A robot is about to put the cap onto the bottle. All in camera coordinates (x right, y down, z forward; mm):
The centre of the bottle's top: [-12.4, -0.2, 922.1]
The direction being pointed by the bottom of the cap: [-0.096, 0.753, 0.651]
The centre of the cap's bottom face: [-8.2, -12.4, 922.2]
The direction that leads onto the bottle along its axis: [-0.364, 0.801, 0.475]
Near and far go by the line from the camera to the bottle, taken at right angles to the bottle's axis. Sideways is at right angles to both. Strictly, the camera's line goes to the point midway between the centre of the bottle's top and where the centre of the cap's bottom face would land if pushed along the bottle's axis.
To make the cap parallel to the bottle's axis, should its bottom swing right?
No
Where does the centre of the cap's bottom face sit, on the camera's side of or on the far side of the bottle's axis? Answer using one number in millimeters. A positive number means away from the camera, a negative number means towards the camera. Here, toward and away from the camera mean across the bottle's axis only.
6
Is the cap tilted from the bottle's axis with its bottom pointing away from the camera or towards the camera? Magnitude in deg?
13° away
